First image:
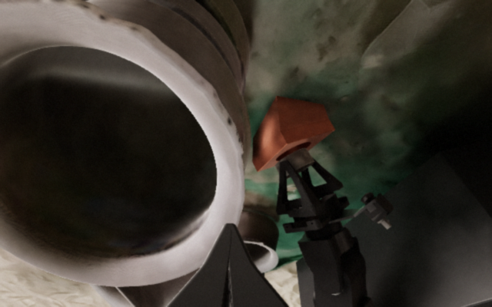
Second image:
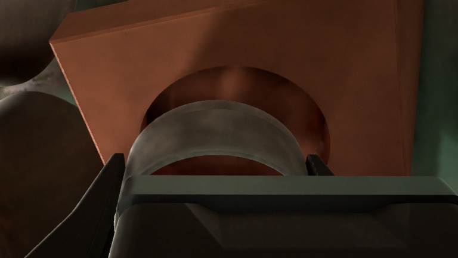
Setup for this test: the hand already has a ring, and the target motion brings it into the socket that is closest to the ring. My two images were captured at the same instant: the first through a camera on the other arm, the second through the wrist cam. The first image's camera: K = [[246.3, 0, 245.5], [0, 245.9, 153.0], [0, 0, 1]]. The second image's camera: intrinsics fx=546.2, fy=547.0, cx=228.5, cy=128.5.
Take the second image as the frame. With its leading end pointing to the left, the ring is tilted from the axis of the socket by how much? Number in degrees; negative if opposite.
+3
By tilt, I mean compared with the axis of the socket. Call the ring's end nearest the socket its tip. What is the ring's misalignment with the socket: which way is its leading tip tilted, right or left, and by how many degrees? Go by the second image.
Left, 3 degrees
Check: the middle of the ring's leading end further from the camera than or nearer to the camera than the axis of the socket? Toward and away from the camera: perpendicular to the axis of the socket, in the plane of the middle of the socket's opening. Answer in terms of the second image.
Further
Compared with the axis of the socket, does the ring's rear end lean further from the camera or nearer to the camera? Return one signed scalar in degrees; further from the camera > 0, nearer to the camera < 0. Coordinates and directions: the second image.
-2
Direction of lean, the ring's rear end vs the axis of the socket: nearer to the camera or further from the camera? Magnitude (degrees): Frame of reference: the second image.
2° nearer
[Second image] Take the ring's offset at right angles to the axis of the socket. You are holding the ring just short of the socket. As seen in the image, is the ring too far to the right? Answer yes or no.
No
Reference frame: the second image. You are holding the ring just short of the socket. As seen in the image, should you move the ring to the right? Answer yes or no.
Yes
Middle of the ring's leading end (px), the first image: (290, 157)
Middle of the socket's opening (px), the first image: (293, 151)
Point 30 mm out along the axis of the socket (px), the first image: (302, 168)
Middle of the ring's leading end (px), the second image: (216, 176)
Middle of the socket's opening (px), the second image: (234, 150)
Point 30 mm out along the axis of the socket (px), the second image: (231, 214)
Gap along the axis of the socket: 0.6 cm
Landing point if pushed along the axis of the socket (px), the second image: (217, 165)
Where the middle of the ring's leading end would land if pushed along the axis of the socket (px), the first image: (288, 154)
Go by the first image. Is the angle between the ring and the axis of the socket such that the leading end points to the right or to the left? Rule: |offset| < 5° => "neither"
neither
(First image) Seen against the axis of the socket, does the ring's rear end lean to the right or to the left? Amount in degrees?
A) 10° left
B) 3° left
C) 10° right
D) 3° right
D
